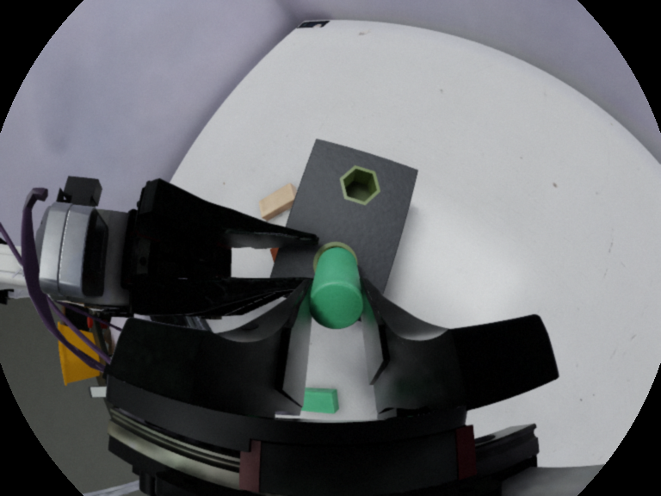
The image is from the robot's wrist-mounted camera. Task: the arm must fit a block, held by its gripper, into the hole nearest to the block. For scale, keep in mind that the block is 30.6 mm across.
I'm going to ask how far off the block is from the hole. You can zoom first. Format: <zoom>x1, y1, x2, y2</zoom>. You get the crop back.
<zoom>280, 210, 410, 340</zoom>
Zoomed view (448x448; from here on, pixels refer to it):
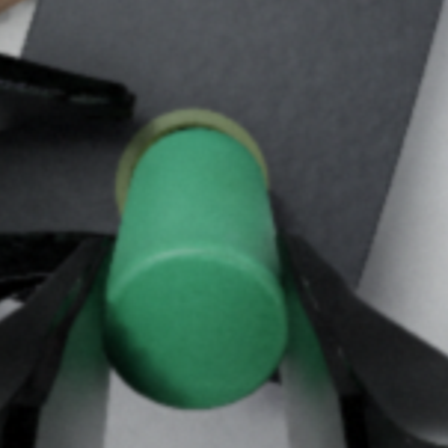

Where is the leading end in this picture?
(197, 192)

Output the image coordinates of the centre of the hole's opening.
(191, 186)

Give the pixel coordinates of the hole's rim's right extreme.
(256, 186)

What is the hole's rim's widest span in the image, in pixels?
128 px

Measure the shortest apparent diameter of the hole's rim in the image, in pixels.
125 px

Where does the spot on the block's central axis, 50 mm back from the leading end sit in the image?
(195, 298)

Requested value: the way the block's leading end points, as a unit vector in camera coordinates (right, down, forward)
[0.03, -0.29, 0.96]

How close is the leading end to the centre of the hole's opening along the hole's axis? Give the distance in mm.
Can't tell exactly when looking along the axis: about 8 to 30 mm. A side view would help.

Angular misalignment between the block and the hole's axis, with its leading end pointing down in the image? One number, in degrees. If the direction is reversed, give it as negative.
-18

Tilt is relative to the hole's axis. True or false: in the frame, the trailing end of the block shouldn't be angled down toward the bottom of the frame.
True

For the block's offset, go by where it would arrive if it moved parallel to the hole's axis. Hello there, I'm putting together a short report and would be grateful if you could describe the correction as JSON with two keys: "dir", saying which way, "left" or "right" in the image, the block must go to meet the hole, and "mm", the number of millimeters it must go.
{"dir": "left", "mm": 1.5}

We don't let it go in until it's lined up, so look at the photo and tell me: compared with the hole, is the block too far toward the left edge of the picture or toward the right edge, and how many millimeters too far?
Toward the right edge, 1.5 mm
